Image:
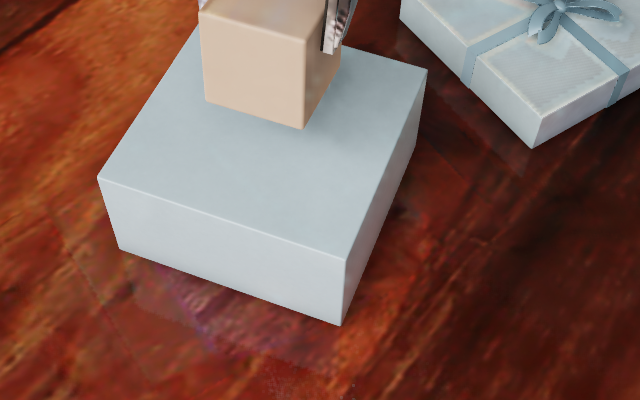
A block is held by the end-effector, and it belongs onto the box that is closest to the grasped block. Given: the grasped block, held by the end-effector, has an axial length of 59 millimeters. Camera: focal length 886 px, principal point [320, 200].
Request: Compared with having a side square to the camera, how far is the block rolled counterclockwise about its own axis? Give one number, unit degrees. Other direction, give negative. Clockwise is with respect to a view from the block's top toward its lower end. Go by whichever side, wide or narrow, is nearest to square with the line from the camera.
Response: -23
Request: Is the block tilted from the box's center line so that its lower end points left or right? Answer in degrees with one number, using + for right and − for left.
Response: -1
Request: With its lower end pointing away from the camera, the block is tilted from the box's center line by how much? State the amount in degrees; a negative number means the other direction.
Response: -6
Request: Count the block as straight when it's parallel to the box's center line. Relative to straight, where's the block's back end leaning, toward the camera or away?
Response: It's leaning away from the camera.
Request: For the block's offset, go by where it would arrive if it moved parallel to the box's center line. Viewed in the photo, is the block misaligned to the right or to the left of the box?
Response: Right
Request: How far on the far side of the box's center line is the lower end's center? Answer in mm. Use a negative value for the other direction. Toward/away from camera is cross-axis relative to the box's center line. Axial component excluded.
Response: -0.4
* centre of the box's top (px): [270, 120]
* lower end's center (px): [274, 83]
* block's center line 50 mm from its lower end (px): [273, 8]
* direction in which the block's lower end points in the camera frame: [-0.04, 0.65, 0.76]
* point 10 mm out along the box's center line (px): [269, 108]
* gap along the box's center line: 30.5 mm
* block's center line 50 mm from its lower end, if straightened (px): [271, 15]
